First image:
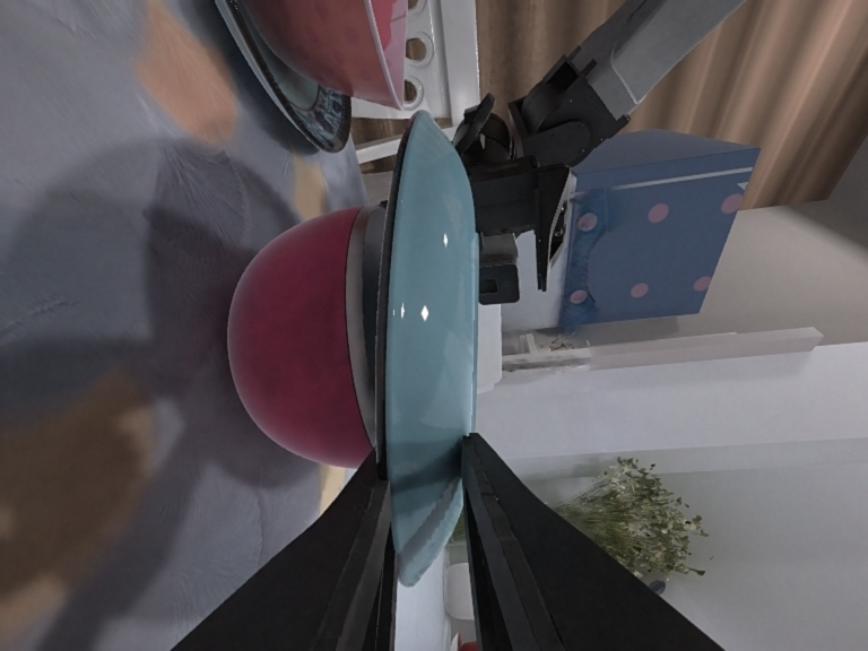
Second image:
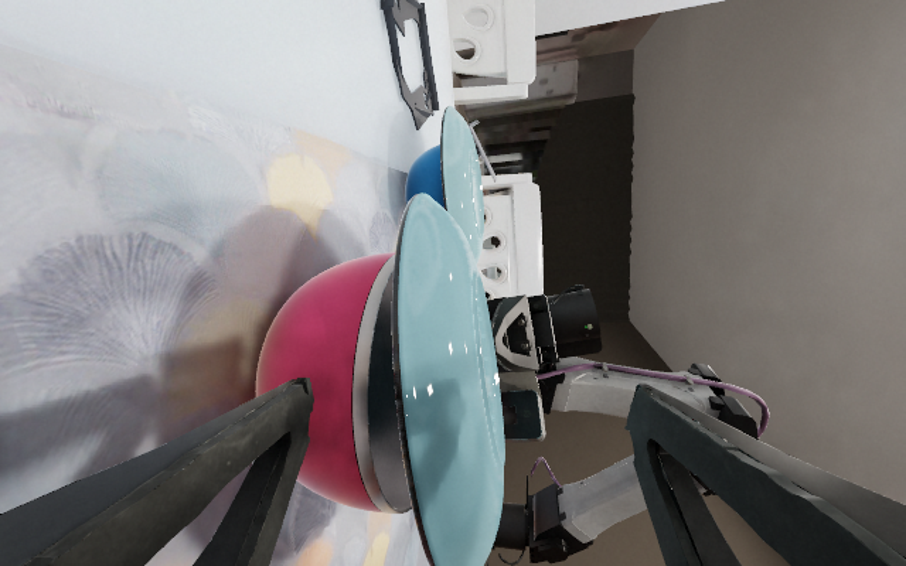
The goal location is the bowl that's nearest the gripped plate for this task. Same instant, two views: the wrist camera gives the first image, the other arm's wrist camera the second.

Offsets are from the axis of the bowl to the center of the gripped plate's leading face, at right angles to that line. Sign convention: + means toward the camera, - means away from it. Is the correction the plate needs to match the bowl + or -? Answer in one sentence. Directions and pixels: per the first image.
The correction is -.

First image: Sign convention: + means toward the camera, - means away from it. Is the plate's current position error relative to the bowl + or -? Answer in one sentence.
The error is +.
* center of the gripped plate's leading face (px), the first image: [429, 340]
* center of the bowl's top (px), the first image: [402, 333]
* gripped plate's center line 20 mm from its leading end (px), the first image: [472, 342]
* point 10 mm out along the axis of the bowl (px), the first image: [422, 331]
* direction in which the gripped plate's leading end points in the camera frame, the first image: [-0.99, -0.02, 0.11]
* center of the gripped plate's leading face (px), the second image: [451, 366]
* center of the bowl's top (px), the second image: [421, 370]
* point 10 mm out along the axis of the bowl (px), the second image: [440, 370]
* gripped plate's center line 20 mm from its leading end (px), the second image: [489, 362]
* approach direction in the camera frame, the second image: [-0.98, 0.04, 0.21]
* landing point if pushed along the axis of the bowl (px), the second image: [426, 365]
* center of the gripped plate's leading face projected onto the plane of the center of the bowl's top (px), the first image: [400, 343]
